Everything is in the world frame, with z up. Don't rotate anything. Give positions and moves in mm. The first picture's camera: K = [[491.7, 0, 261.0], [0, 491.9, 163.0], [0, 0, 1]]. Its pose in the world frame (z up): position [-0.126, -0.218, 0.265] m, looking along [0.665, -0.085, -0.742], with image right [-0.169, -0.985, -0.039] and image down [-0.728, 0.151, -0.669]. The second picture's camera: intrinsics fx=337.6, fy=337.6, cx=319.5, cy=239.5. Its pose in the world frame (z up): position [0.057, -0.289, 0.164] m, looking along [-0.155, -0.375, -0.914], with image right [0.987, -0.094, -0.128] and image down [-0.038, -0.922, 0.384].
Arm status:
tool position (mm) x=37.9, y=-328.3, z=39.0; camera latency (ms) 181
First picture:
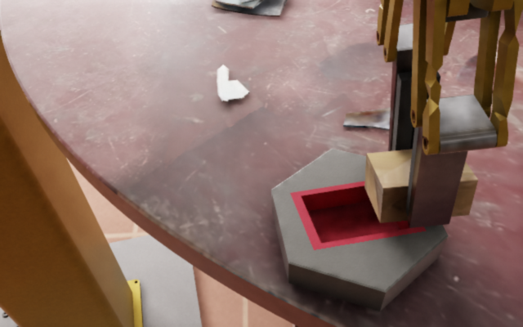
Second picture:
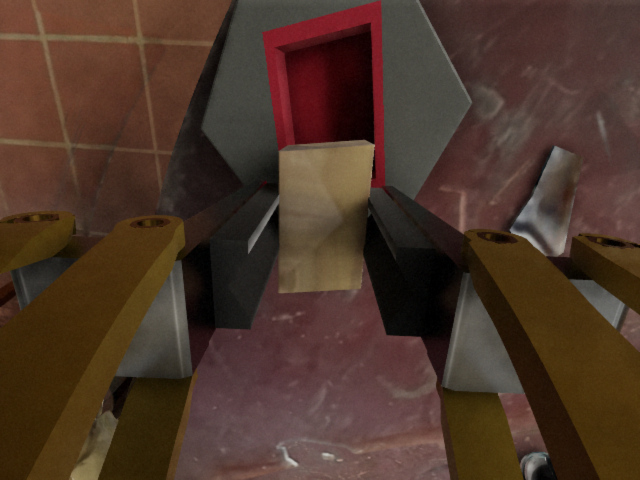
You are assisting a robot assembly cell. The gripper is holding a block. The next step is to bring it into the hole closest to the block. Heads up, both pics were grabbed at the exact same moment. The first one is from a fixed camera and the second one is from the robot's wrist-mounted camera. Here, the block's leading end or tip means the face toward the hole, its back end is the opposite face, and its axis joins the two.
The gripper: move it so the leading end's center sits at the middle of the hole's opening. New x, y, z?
x=42.1, y=-294.2, z=32.5
